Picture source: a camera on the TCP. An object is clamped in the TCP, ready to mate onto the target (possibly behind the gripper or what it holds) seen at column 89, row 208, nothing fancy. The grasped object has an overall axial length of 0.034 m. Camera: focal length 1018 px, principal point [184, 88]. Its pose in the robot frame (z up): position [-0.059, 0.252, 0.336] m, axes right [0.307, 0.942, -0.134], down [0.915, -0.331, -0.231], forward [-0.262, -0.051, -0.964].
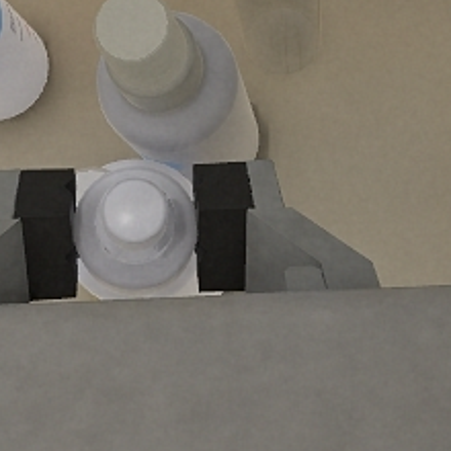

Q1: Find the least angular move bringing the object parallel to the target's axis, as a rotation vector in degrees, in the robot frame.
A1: [10, -1, 0]

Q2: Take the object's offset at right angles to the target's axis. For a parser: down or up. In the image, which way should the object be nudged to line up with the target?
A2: up

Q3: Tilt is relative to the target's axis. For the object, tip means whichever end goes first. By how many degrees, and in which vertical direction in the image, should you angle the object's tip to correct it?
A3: 2° up

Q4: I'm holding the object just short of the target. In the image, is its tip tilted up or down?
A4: Down

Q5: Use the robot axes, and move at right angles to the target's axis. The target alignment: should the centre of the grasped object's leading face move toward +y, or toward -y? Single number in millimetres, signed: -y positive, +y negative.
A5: +9.1

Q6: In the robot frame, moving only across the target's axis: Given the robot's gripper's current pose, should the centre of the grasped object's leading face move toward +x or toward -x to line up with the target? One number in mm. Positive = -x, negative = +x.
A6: +10.5

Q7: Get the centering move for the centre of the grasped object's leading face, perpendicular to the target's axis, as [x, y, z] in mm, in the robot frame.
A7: [-10.5, -9.1, 0.0]

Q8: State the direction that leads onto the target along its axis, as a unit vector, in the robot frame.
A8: [0.00, 0.00, -1.00]

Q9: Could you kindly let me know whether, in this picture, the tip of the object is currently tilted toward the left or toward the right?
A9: The tip is tilted toward the left.

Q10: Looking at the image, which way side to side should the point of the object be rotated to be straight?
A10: Right
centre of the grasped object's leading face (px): [136, 237]
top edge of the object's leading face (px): [137, 179]
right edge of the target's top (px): [129, 207]
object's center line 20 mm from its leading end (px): [135, 222]
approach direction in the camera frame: [0.13, 0.23, 0.96]
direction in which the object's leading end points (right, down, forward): [-0.04, 0.27, 0.96]

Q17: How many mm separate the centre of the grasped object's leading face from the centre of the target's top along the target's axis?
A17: Can't tell exactly when looking along the axis: about 1 to 23 mm. A side view would help.
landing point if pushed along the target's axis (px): [147, 243]
